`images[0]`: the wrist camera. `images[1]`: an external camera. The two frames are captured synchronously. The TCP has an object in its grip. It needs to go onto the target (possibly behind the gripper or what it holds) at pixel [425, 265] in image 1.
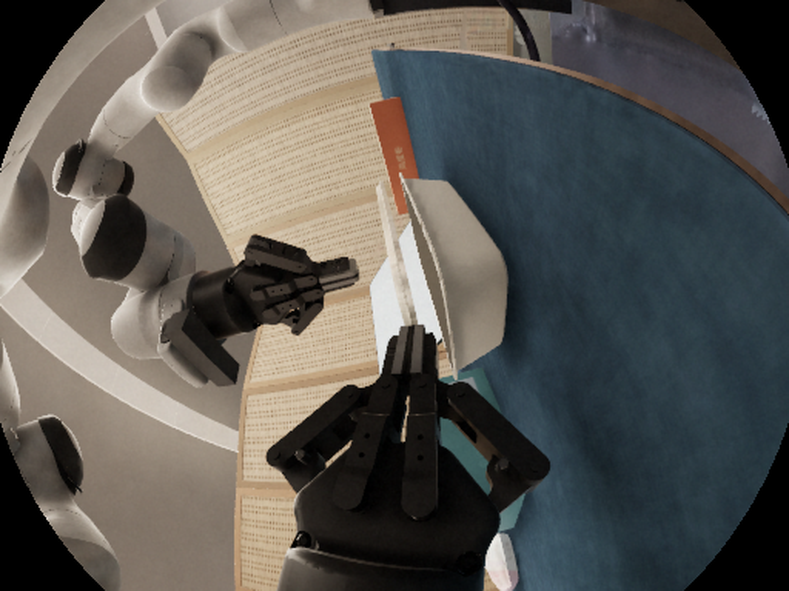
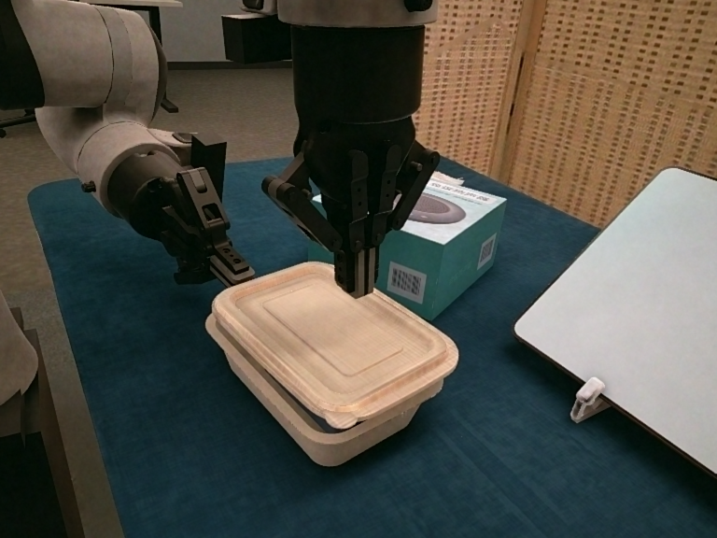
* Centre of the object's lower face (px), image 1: [405, 271]
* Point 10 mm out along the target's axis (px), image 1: [414, 268]
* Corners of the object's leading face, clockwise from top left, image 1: [380, 171], [408, 279], [434, 397], [403, 267]
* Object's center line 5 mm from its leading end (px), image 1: [399, 272]
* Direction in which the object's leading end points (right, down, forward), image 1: [0.97, -0.23, -0.05]
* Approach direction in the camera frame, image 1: [0.97, -0.24, -0.07]
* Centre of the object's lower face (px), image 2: [329, 328]
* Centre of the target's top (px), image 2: [319, 346]
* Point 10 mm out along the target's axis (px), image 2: [320, 336]
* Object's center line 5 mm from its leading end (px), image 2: [329, 323]
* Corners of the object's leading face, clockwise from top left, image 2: [196, 301], [324, 259], [478, 358], [337, 439]
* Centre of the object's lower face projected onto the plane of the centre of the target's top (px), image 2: [328, 348]
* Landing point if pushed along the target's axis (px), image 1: [425, 265]
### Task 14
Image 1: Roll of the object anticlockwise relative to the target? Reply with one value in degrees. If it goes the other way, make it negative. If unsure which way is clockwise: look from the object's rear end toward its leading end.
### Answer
1
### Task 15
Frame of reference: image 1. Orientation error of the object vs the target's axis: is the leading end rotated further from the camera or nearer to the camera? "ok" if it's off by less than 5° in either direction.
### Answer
ok
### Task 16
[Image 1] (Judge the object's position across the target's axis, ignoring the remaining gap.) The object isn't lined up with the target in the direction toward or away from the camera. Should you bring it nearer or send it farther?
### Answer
Nearer
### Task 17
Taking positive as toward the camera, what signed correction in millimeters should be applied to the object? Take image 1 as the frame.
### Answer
+7 mm
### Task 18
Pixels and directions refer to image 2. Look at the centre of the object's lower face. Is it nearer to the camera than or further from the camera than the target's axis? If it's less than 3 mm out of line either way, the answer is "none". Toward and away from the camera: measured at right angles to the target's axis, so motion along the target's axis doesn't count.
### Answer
none
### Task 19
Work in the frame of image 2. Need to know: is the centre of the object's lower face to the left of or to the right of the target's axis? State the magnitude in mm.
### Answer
Right, 7 mm
